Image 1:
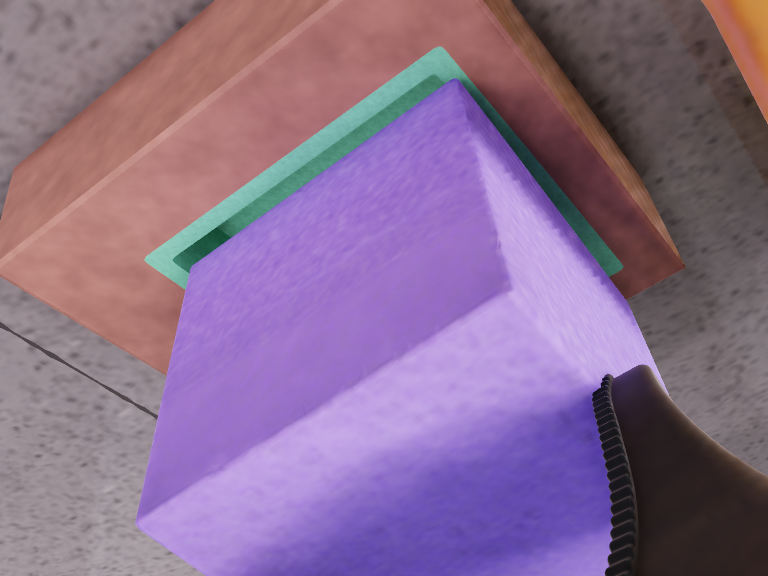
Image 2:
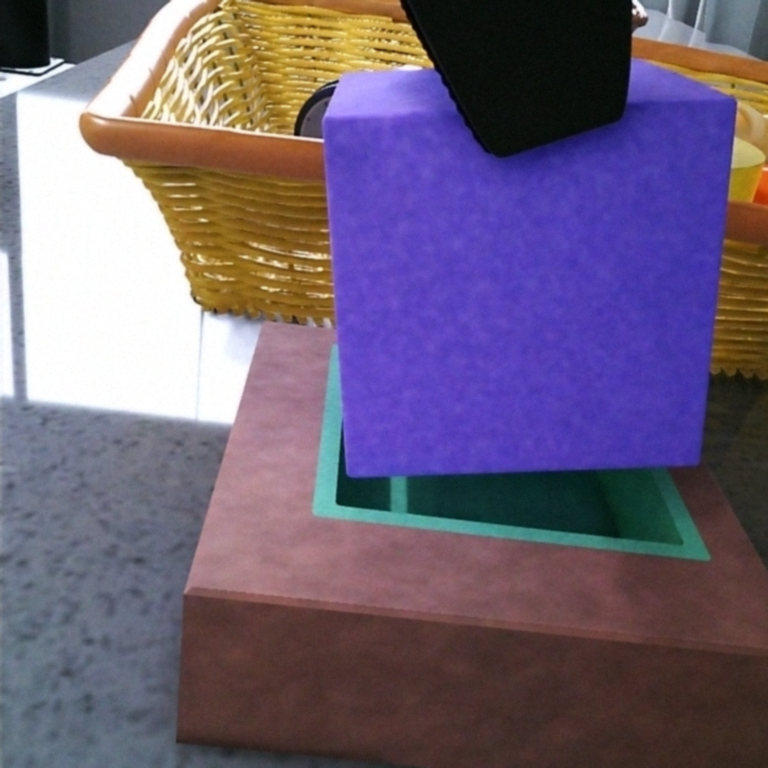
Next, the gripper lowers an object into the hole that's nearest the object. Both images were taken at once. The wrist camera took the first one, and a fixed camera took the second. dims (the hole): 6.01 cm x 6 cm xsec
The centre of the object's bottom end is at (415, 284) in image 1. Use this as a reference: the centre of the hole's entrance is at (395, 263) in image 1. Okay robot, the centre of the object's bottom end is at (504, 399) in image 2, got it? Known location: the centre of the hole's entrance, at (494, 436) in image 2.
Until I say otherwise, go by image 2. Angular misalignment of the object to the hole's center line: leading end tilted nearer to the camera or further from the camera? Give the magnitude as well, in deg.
nearer, 0.7°

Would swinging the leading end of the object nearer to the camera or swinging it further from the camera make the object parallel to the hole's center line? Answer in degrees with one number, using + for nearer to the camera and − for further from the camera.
-0.7

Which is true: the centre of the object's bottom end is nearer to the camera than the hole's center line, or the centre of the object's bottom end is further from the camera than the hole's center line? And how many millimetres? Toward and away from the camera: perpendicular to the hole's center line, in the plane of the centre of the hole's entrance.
further, 2.9 mm

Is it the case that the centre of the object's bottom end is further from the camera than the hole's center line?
yes

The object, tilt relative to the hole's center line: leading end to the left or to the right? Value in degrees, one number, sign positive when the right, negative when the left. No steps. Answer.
10.9

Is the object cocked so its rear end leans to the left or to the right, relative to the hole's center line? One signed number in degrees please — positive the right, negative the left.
-10.9
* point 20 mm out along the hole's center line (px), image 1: (410, 341)
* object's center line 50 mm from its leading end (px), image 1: (442, 487)
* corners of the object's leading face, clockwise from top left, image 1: (188, 266), (455, 73), (630, 302), (385, 444)
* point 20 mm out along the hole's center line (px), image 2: (514, 344)
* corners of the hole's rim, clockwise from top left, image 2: (347, 352), (611, 385), (685, 545), (334, 505)
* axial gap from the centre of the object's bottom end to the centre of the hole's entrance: 6.9 mm
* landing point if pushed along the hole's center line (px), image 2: (497, 429)
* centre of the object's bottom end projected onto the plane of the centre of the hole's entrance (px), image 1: (410, 259)
